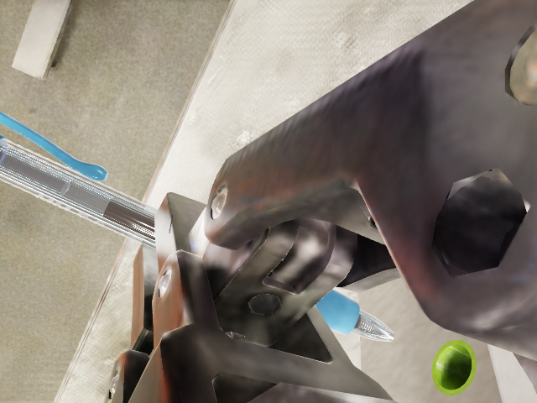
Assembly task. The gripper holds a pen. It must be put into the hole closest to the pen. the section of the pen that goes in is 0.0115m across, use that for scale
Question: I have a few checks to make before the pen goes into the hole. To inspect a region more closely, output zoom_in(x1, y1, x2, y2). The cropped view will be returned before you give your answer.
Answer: zoom_in(287, 153, 537, 403)
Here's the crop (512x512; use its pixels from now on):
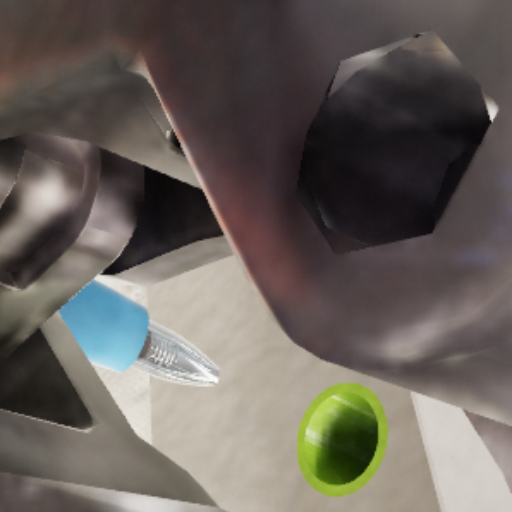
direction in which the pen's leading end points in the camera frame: [0.89, 0.43, 0.15]
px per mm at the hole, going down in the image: 7.1
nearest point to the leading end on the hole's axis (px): (221, 380)
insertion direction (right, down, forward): [0.84, 0.46, 0.29]
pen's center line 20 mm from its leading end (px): (87, 318)
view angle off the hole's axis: 45.6°
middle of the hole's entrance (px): (340, 437)
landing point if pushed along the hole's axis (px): (331, 434)
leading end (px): (214, 376)
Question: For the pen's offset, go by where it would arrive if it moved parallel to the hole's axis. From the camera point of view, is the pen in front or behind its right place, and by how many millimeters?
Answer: Behind, 1.7 mm
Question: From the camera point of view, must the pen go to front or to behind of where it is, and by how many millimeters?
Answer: To front, 1.7 mm
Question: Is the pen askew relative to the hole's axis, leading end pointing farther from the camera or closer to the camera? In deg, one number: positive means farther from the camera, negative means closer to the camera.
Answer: -8.6
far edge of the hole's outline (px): (308, 422)
